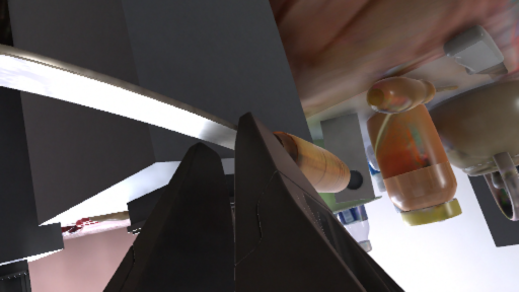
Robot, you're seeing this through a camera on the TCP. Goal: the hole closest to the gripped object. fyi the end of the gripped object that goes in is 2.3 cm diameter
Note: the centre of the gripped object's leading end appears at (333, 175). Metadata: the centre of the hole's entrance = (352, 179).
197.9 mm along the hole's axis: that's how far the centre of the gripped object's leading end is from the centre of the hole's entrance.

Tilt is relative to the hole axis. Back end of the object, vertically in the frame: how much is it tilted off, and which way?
4°, up
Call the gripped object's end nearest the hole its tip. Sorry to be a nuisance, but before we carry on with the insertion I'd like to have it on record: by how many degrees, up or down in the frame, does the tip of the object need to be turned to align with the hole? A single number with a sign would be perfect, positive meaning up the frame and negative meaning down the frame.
+4°
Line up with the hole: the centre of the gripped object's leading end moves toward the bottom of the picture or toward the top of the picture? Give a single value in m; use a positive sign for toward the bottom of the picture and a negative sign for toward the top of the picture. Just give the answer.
0.000
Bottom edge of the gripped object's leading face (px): (333, 192)
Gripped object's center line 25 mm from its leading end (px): (320, 171)
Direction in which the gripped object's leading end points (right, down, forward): [0.47, 0.18, 0.87]
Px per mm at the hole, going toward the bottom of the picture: 0.9
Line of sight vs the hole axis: 3°
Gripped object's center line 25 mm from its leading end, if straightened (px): (328, 174)
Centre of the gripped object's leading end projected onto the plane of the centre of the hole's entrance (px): (351, 180)
